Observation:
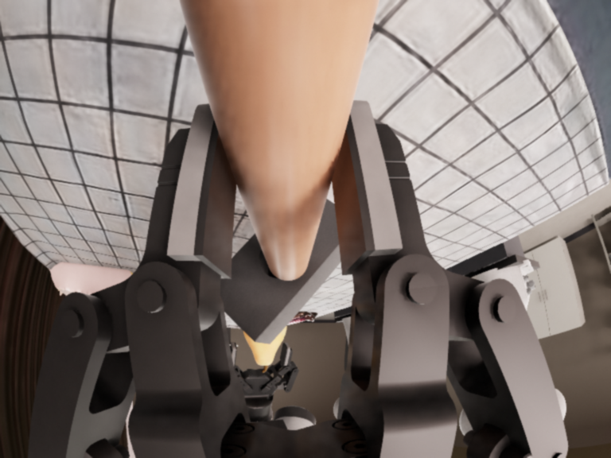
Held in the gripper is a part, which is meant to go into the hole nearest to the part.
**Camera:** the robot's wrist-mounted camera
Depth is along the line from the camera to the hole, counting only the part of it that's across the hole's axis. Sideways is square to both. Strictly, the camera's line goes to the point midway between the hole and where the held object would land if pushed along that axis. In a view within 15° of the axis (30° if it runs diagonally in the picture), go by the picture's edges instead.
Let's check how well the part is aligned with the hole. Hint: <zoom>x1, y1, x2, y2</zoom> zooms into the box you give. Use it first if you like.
<zoom>150, 140, 320, 310</zoom>
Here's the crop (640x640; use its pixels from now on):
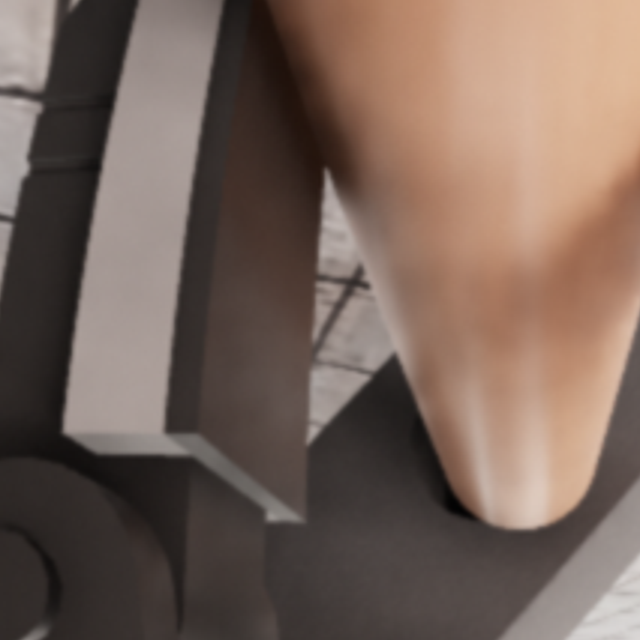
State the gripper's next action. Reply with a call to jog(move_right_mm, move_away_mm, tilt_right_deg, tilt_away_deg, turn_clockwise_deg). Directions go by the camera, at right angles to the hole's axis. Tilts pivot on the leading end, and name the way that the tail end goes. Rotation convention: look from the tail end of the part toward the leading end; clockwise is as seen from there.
jog(-3.0, 6.4, -5, 11, 0)
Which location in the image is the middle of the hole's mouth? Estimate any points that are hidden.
(491, 440)
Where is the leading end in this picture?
(519, 455)
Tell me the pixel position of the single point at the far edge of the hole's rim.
(455, 374)
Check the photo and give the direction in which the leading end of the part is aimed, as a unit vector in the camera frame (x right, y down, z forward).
[-0.05, 0.33, 0.94]
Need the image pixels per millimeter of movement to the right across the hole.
5.6
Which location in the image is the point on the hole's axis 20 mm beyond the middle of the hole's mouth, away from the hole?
(466, 397)
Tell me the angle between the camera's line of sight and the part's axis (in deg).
12°
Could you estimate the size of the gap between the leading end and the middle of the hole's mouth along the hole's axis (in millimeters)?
3.0 mm
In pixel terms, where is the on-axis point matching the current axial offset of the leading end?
(487, 434)
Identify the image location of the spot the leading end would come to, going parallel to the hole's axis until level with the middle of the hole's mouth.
(522, 461)
